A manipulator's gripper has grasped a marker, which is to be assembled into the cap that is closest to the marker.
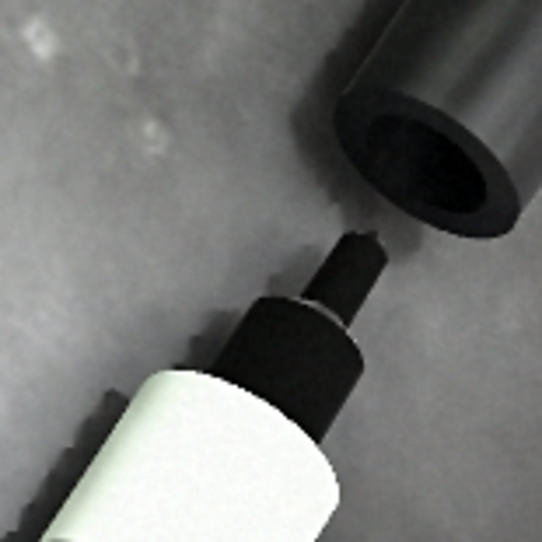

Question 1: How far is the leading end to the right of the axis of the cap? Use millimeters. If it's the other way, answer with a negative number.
-0.1
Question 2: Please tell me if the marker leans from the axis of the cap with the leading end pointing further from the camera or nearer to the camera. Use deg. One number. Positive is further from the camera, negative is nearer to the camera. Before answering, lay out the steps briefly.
If it were straight, the marker would be seen about 63° from end-on
It's seen about 59° from end-on
Its tail end leans 63 - 59 = 4° nearer to the camera, so its leading end points further from the camera
Final answer: 4
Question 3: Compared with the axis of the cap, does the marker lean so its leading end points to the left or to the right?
left
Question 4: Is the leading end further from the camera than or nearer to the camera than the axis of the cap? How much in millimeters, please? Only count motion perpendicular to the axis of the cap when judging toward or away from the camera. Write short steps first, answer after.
Leading end at [376, 230], cap at [425, 164]
Gap along the axis ≈ 5.0 mm
Pushed straight in, it lands at [410, 182]
Its miss has a component of 23.0 px further from the camera
Scale that way ≈ 6.4 px/mm
Offset = 23.0 / 6.4 = 3.6 mm
Final answer: 3.6 mm further
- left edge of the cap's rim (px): [367, 123]
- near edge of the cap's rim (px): [445, 135]
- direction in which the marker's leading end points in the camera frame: [0.47, -0.67, 0.58]
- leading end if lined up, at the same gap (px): [391, 213]
